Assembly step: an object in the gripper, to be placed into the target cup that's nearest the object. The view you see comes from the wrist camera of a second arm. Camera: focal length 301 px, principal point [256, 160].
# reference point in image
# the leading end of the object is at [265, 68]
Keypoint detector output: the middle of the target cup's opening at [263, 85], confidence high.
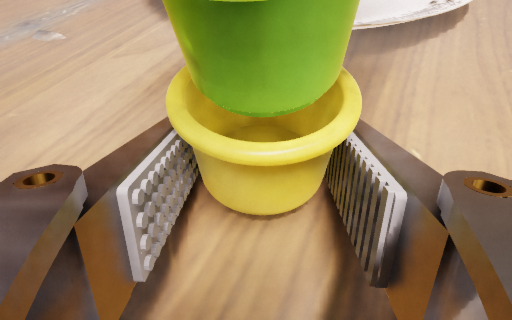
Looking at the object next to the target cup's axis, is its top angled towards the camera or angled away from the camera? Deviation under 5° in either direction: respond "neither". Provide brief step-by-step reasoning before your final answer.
If it were straight, the object would be seen about 60° from end-on
It's seen about 52° from end-on
Its top leans 60 - 52 = 8° towards the camera, so its leading end points away from the camera
So: towards

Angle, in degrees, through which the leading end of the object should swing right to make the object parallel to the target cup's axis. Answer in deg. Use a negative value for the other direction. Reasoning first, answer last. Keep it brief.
Leading end at [265, 68]
10 mm back along its center line: [263, 35]
If it were straight, that would be at [266, 32]
The difference has a component of 2.3 px left
At about 4.06 px/mm, that's 2.3 / 4.06 = 0.6 mm
Its top leans asin(0.6 / 10) = 3° that way, so its leading end points right
So: -3

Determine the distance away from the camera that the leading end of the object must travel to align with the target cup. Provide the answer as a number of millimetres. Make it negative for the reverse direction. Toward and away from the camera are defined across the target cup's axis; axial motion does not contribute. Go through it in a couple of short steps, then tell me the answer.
Leading end at [265, 68], target cup at [263, 85]
Gap along the axis ≈ 4.7 mm
Pushed straight in, it lands at [265, 84]
Its miss has a component of 1.3 px away from the camera
Scale that way ≈ 1.99 px/mm
Offset = 1.3 / 1.99 = 0.7 mm
So: -0.7

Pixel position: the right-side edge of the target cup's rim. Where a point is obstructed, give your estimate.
[344, 86]

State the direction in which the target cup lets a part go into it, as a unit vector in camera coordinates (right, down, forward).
[0.00, 0.68, 0.73]

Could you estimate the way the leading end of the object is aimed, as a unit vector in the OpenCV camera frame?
[0.06, 0.58, 0.81]

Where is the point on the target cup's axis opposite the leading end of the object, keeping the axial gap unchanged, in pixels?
[263, 70]
